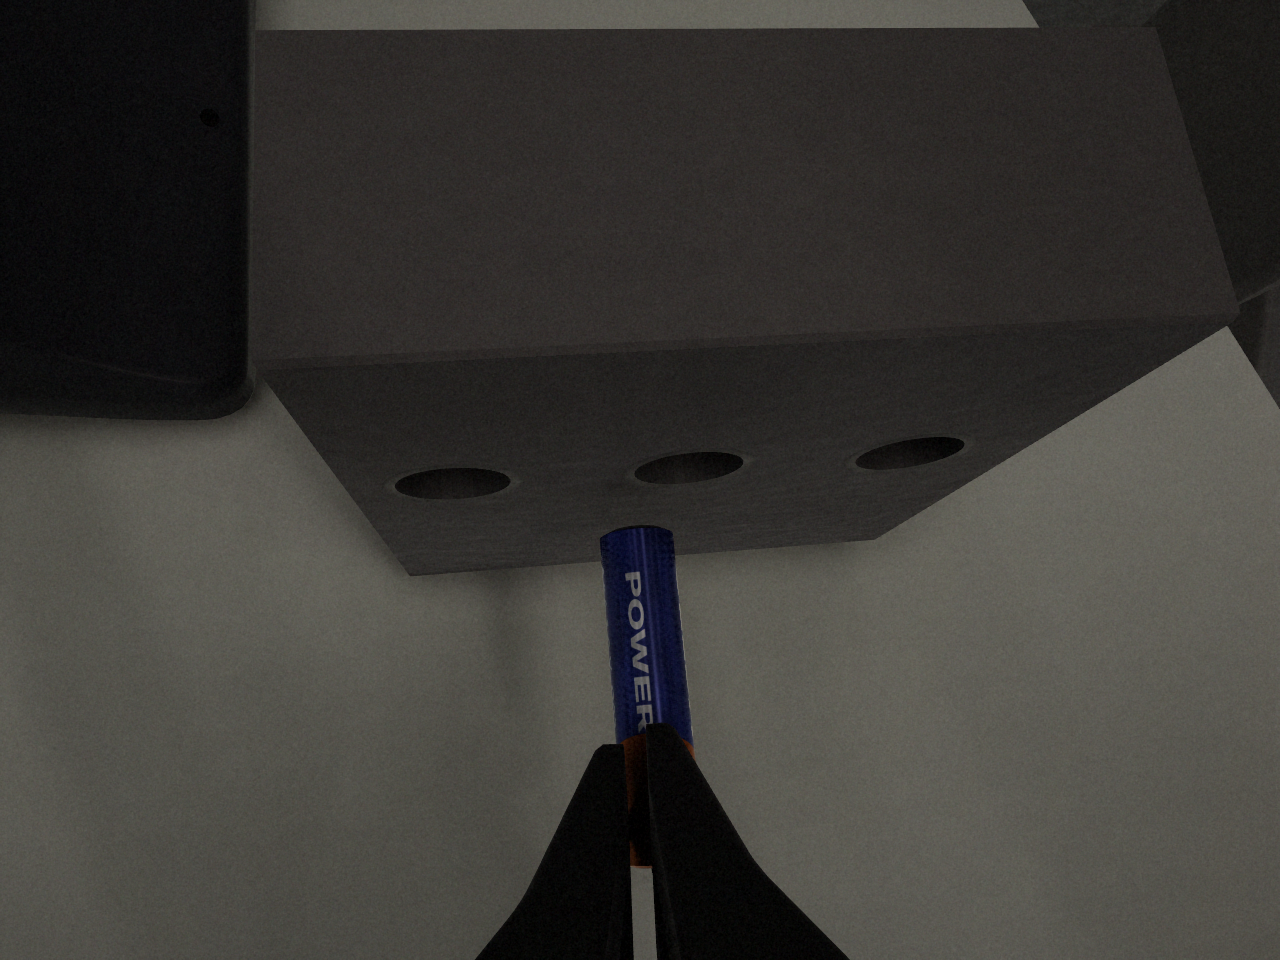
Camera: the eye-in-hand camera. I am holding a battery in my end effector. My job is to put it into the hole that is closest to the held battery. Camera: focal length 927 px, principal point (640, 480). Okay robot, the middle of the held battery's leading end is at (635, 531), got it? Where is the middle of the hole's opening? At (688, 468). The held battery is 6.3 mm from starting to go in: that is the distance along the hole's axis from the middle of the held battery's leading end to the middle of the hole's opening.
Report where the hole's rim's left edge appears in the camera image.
(634, 474)
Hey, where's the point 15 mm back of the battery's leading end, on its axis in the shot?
(645, 638)
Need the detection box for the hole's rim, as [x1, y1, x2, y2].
[634, 451, 743, 484]
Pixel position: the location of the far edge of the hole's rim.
(688, 483)
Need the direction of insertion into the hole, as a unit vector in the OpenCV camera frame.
[-0.10, -0.96, 0.26]
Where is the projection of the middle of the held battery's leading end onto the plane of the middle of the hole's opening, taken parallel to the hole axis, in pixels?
(631, 488)
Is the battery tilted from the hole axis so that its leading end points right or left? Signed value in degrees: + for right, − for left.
0.6
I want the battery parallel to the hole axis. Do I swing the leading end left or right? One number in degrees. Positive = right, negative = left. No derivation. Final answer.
-0.6
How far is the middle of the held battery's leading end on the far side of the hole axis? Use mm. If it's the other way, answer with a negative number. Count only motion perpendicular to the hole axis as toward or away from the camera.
7
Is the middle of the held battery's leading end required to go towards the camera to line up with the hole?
yes
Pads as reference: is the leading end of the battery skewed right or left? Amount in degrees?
2.2 deg left
